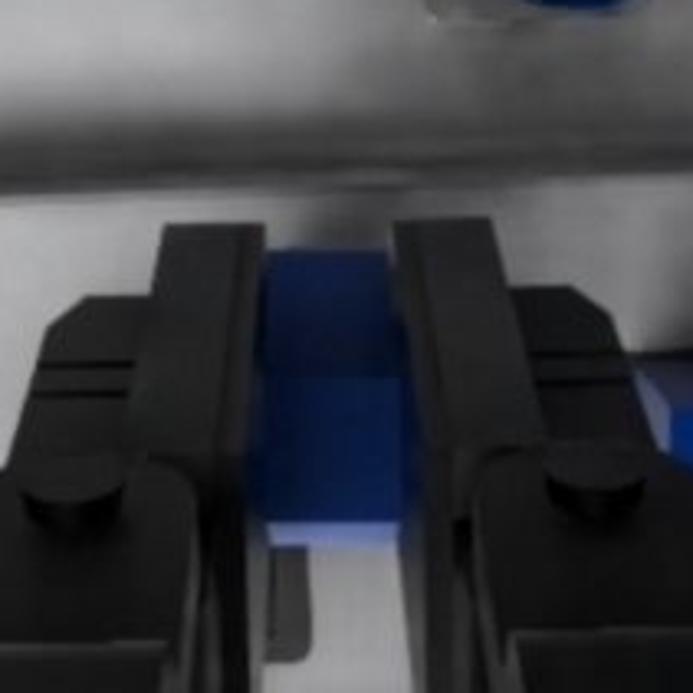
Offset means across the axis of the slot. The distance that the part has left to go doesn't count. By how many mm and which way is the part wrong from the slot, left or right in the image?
7.7 mm right
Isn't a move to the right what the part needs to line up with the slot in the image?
No
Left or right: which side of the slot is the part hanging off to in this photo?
right
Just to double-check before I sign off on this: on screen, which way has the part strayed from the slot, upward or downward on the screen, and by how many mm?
Upward, 11.8 mm
